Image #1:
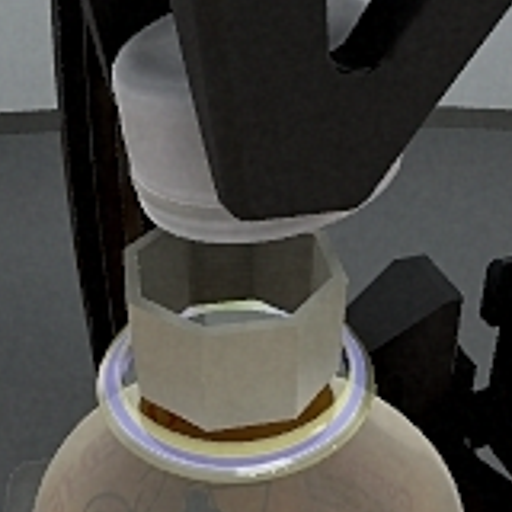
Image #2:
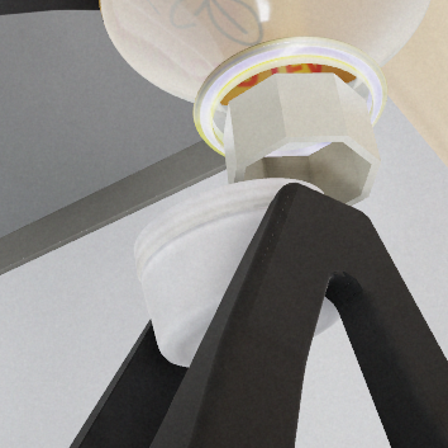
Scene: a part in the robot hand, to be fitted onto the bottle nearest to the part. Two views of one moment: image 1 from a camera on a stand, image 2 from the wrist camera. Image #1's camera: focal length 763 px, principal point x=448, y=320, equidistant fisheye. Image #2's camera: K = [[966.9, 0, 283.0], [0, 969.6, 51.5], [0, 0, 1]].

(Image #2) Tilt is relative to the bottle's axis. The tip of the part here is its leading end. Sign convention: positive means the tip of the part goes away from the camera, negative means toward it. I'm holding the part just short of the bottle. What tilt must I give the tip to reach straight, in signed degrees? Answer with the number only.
9
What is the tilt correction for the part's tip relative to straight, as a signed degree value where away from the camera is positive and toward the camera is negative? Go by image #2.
+9°
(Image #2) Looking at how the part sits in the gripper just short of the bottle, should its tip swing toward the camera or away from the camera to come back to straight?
Its tip should swing 9° away from the camera.
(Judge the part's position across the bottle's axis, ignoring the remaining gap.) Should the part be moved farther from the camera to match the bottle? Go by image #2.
No
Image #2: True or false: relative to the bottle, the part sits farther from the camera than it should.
True
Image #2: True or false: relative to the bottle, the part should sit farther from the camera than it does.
False
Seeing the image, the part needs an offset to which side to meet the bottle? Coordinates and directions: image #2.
The right
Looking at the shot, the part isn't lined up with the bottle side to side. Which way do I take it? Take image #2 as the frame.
Right
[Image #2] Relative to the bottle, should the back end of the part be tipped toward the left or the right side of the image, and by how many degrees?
Toward the left side, 7 degrees
